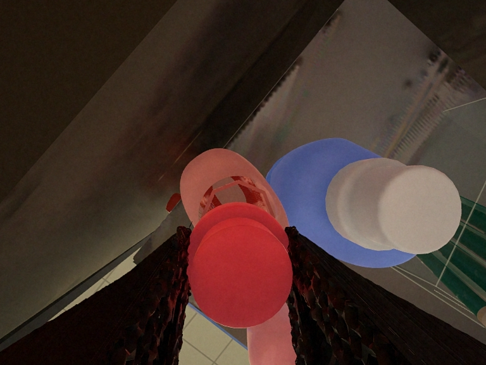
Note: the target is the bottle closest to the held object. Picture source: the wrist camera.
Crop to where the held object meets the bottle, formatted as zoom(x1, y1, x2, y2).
zoom(110, 160, 300, 350)
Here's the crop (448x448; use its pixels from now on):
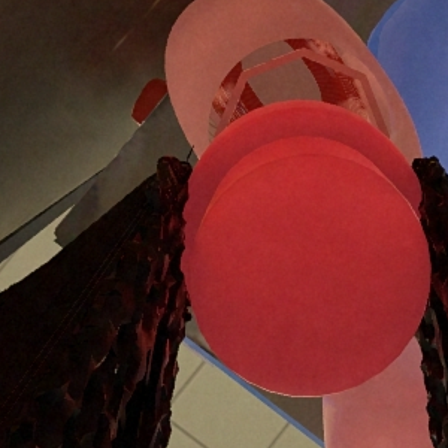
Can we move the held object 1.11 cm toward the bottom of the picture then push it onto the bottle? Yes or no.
No. That move goes the wrong way. Move the held object 1.11 cm toward the top of the picture. Then slide it straight on.
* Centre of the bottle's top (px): (302, 135)
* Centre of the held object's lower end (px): (300, 215)
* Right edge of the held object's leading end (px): (414, 213)
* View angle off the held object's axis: 15°
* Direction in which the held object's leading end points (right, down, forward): [-0.07, 0.01, 1.00]
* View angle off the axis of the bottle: 9°
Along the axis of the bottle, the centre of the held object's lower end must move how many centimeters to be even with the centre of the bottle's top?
Unclear when looking along the axis: probably 0.50 to 1.60 cm. A side view would settle it.
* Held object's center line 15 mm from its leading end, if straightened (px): (306, 246)
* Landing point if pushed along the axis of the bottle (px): (297, 198)
